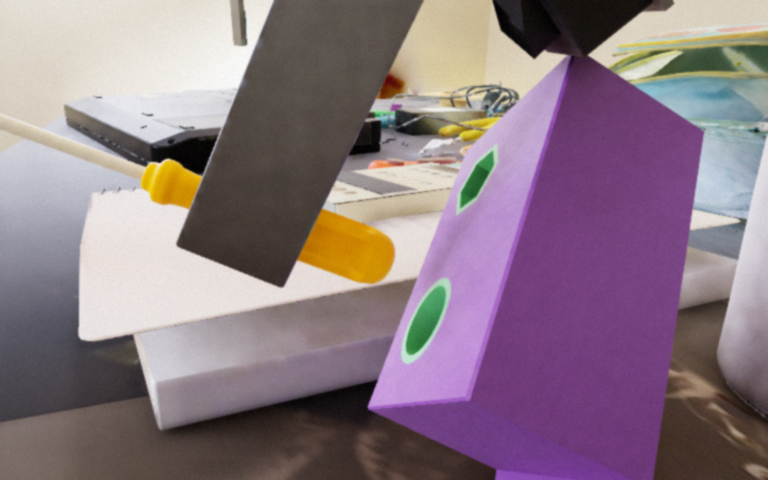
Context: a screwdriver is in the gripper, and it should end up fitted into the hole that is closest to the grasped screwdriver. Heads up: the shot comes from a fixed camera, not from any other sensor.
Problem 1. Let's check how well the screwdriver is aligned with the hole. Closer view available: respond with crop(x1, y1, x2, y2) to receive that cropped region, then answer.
crop(270, 190, 500, 420)
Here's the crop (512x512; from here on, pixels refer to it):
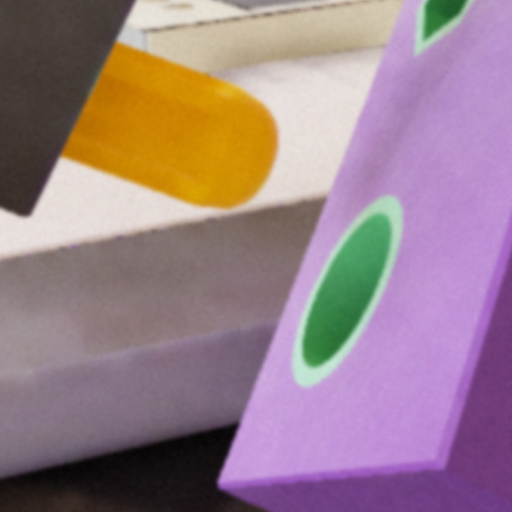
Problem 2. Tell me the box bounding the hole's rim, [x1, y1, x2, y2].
[302, 213, 391, 367]
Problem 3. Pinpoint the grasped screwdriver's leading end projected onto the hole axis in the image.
(248, 239)
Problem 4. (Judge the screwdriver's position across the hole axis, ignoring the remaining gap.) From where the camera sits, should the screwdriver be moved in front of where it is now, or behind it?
in front
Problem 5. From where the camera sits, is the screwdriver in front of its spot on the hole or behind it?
behind
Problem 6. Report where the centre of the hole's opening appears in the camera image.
(345, 289)
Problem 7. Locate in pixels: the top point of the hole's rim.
(384, 213)
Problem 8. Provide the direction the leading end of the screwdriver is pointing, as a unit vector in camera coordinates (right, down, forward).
[0.91, 0.34, 0.22]
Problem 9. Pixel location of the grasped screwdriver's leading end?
(266, 164)
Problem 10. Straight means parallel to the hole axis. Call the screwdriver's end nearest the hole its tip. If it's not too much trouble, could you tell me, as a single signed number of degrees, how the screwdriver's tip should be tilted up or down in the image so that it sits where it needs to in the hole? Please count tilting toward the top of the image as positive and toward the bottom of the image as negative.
-8°
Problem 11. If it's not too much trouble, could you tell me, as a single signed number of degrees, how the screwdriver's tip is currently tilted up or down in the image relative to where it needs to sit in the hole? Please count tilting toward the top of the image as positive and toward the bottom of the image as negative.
+8°
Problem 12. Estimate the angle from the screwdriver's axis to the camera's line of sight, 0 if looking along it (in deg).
76 degrees
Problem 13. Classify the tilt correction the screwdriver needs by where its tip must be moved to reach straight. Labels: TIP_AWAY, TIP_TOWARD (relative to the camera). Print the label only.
TIP_TOWARD
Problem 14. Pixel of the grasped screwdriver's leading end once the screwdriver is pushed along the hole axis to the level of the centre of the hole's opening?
(356, 211)
